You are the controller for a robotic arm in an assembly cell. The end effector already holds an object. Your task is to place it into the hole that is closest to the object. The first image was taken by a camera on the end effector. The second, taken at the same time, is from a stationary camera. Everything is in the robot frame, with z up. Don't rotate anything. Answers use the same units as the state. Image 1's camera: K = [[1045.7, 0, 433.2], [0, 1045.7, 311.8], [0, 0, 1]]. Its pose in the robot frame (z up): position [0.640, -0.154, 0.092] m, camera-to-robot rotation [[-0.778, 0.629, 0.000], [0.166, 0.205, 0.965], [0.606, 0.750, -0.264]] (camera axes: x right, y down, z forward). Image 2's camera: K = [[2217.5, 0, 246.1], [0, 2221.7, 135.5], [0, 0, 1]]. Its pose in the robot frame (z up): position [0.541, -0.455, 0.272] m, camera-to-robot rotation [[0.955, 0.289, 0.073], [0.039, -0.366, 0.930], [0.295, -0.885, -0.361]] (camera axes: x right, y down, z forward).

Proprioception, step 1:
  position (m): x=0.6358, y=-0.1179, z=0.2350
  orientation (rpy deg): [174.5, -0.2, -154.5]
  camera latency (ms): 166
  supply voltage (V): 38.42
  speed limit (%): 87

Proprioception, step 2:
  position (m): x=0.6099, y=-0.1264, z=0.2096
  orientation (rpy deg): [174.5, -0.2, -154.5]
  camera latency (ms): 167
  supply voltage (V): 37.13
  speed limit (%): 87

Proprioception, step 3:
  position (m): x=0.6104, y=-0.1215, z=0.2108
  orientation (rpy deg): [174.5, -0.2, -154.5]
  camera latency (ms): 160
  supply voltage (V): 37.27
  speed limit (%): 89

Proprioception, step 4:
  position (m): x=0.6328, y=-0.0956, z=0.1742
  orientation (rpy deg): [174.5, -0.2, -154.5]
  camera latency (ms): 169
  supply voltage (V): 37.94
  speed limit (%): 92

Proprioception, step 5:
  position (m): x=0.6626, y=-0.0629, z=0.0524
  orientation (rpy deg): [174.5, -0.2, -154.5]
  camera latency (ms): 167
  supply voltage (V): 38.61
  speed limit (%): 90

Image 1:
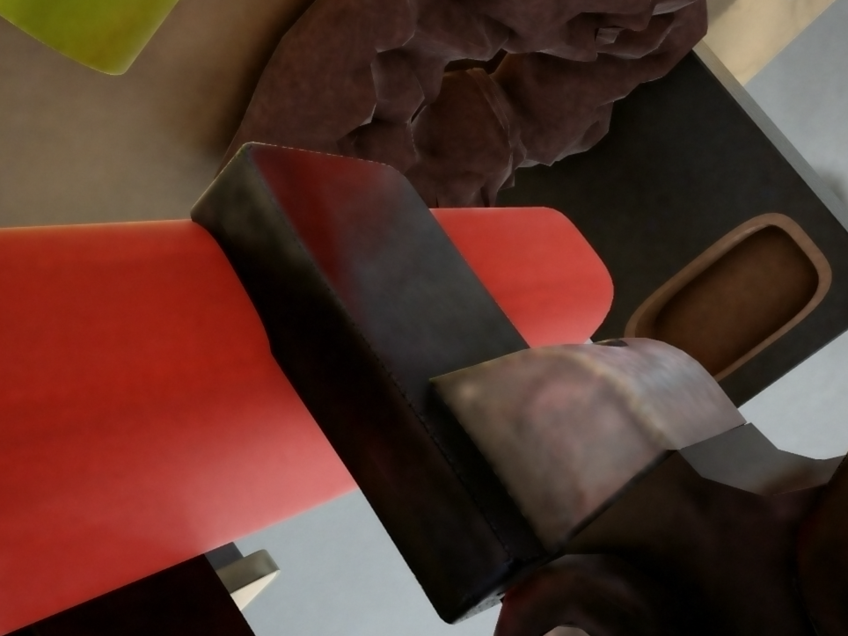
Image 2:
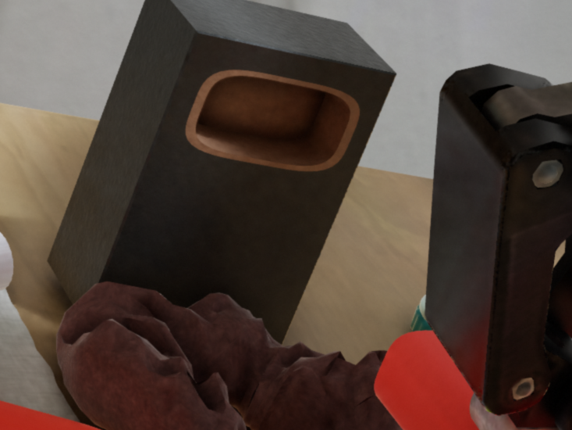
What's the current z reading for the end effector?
0.0524
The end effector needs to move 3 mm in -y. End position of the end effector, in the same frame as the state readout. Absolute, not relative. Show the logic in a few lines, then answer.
Now at x=0.6626, y=-0.0629, z=0.0524
Move by x=0.0000, y=-0.0030, z=0.0000
x: 0.6626 + 0.0000 = 0.6626
y: -0.0629 - 0.0030 = -0.0659
z: 0.0524 + 0.0000 = 0.0524
So: x=0.6626, y=-0.0659, z=0.0524
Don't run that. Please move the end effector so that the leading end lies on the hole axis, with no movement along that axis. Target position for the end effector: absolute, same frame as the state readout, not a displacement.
x=0.6599, y=-0.0642, z=0.0609
